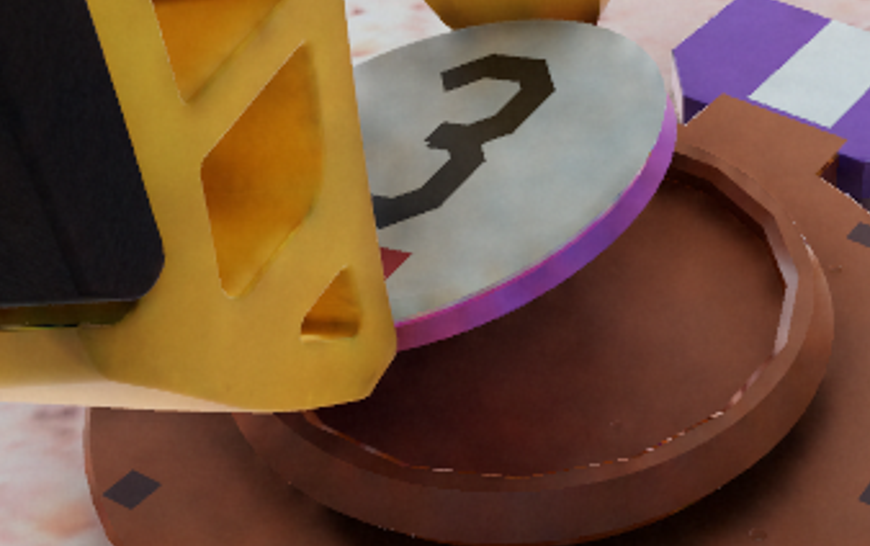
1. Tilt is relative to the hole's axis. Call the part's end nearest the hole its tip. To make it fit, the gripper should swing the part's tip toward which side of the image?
Left

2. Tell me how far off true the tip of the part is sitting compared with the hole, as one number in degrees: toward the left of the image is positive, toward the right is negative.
-16°

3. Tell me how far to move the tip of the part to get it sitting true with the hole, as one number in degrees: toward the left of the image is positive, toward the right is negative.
16°

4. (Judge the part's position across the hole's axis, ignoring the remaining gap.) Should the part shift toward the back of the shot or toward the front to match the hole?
Toward the front

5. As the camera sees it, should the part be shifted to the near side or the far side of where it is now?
the near side

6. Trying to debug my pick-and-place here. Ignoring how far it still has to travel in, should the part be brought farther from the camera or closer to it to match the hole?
Closer

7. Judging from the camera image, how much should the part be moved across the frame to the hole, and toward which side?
6.5 mm toward the right
